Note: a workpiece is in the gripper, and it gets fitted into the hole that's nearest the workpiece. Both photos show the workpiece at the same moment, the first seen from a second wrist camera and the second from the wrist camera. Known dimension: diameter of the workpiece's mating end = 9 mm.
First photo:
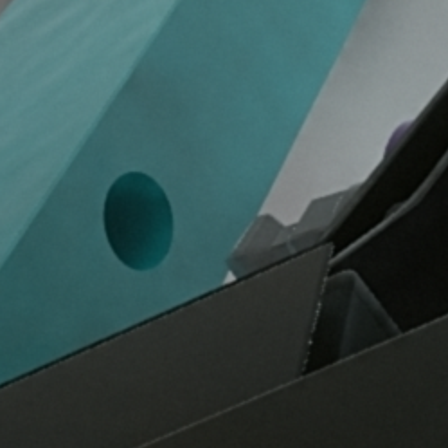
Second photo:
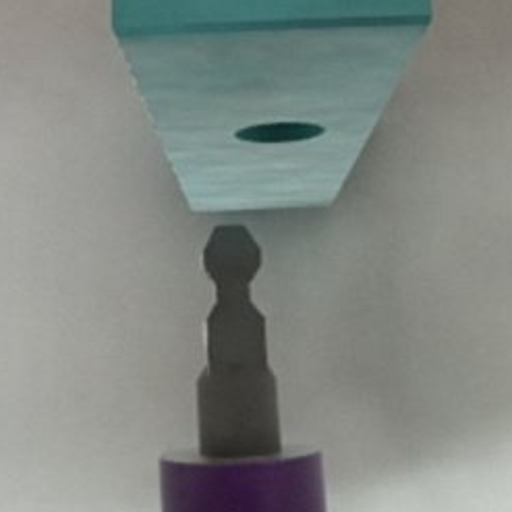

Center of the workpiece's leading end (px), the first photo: (237, 264)
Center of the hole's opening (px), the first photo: (139, 220)
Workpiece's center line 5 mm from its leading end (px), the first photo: (274, 253)
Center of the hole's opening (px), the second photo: (280, 133)
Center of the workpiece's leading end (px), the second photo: (228, 226)
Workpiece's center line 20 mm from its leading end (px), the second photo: (238, 407)
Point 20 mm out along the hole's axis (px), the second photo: (289, 305)
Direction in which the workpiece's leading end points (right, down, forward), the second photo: [-0.05, -0.97, 0.23]
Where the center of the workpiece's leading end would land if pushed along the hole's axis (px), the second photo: (224, 128)
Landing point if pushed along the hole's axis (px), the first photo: (157, 287)
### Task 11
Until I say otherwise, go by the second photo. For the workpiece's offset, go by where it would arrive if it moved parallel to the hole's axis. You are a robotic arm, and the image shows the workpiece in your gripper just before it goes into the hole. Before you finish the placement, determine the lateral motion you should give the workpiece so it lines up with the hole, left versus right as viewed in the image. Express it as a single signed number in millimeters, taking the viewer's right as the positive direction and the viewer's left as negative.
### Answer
+6.3 mm
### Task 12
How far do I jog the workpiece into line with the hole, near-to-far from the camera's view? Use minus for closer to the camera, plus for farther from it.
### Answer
+3.8 mm
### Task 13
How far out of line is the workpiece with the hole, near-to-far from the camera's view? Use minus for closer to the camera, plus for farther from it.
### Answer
-3.8 mm
